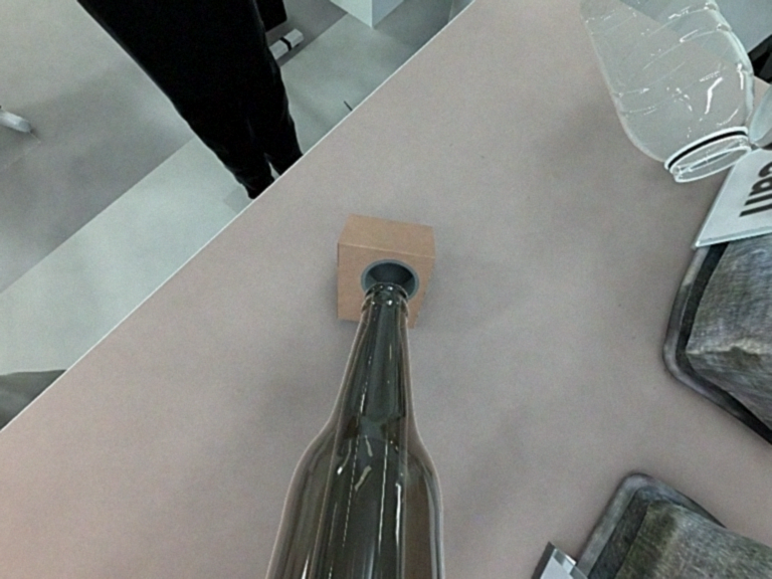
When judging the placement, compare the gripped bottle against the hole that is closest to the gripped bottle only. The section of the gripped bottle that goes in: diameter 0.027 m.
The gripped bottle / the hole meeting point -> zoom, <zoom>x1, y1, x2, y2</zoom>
<zoom>260, 210, 530, 480</zoom>
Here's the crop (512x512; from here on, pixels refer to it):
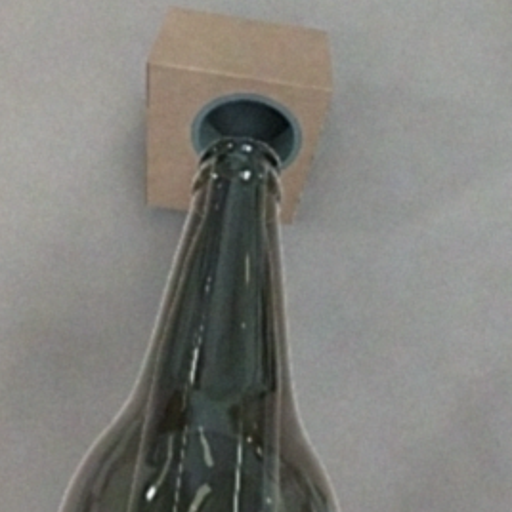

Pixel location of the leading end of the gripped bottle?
(239, 163)

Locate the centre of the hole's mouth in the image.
(246, 139)

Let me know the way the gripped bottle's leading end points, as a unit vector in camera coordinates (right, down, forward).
[0.08, -0.72, 0.69]

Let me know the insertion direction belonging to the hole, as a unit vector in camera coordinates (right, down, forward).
[0.08, -0.66, 0.75]

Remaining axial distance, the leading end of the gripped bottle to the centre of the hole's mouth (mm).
4.4 mm

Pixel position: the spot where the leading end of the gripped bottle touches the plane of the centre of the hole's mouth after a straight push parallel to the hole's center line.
(240, 154)

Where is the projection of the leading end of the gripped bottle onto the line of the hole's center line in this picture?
(245, 148)

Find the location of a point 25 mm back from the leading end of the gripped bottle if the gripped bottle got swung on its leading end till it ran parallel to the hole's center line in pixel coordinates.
(233, 224)

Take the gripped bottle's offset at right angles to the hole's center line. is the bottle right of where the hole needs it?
no

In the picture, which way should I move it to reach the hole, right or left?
right

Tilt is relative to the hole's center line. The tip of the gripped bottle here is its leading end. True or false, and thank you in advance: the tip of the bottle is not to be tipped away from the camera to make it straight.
False

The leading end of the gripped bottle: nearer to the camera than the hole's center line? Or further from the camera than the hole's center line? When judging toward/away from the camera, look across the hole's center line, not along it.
further
